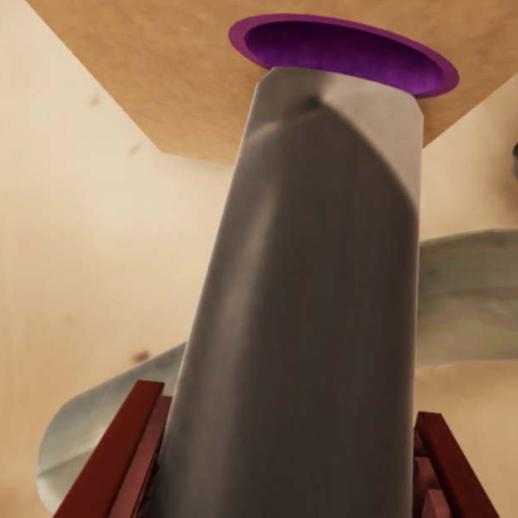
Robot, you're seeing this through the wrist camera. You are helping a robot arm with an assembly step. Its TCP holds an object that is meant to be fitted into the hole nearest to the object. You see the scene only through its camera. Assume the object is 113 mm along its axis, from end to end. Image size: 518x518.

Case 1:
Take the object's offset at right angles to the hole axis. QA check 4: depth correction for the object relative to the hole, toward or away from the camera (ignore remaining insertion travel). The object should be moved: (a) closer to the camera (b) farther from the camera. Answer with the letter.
a
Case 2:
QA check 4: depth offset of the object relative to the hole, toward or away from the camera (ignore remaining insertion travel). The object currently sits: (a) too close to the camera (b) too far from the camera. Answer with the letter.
b
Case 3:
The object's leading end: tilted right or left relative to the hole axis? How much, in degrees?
1 deg right
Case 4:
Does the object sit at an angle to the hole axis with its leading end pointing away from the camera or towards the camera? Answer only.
towards
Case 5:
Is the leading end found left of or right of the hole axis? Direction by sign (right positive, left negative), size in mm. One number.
0.3
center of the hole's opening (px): (346, 63)
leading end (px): (344, 84)
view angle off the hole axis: 55 deg
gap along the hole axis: 2.7 mm
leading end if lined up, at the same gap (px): (344, 75)
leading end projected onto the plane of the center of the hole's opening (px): (346, 72)
